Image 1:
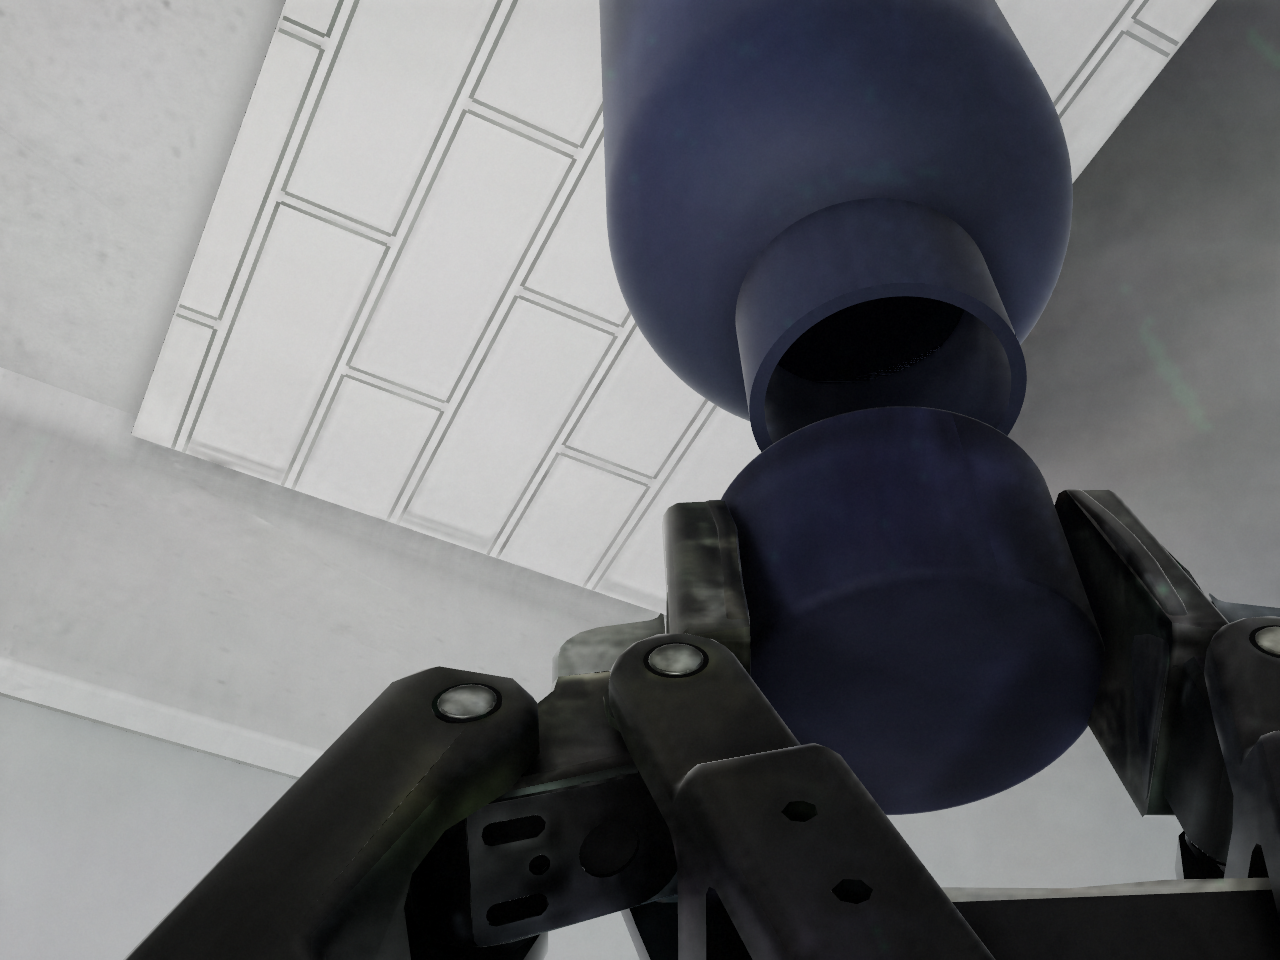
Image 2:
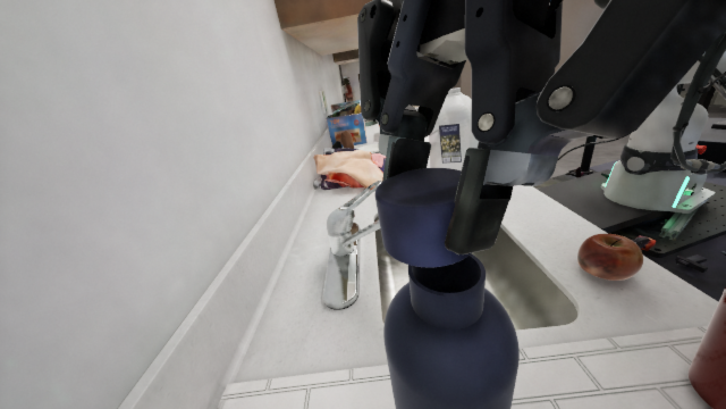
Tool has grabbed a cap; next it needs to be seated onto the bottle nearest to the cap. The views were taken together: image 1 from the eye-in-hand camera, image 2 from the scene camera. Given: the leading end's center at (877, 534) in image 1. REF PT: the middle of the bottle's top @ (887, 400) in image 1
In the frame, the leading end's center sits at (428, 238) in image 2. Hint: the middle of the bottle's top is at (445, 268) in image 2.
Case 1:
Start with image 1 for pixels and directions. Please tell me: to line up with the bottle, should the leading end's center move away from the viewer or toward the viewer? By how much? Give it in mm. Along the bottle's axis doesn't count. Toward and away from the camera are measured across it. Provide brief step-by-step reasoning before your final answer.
Image 1: leading end at (877, 534), bottle at (887, 400)
Image 2: leading end at (428, 238), bottle at (445, 268)
Let g be the gap along the axis, d the offset away from image 1's camera, and s the offset to the right in image 1
s ≈ -5.5 mm
In image 1 it looks 15.8 mm out along the axis: 0.63 g + 0.78 d + 0.02 s = 15.8
In image 2 it looks 13.2 mm out along the axis: 0.76 g - 0.57 d - 0.31 s = 13.2
Solving: g = 18.9 mm, d = 5.1 mm
So: Toward, 5.1 mm
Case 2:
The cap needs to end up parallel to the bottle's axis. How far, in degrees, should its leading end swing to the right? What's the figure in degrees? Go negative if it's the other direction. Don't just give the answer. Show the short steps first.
Leading end at (877, 534)
20 mm back along its center line: (903, 656)
If it were straight, that would be at (906, 654)
The difference has a component of 3.4 px to the left
At about 8.89 px/mm, that's 3.4 / 8.89 = 0.4 mm
Its back end leans asin(0.4 / 20) = 1° that way, so its leading end points to the right
So: -1
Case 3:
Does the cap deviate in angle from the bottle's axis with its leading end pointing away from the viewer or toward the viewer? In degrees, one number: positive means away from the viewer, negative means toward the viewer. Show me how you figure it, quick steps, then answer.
Leading end at (877, 534)
20 mm back along its center line: (903, 656)
If it were straight, that would be at (906, 654)
The difference has a component of 2.1 px away from the viewer
At about 5.85 px/mm, that's 2.1 / 5.85 = 0.4 mm
Its back end leans asin(0.4 / 20) = 1° that way, so its leading end points toward the viewer
So: -1
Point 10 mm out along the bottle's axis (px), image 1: (900, 448)
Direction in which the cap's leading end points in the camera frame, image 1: [-0.02, -0.67, 0.75]
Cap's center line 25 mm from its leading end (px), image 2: (424, 189)
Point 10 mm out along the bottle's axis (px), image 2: (444, 251)
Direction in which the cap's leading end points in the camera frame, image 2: [0.18, 0.89, 0.43]
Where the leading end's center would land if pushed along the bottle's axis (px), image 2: (429, 269)
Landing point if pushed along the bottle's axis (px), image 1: (854, 439)
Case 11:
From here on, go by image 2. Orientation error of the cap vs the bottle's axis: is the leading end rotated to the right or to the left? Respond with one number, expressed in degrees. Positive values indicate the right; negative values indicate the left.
+1
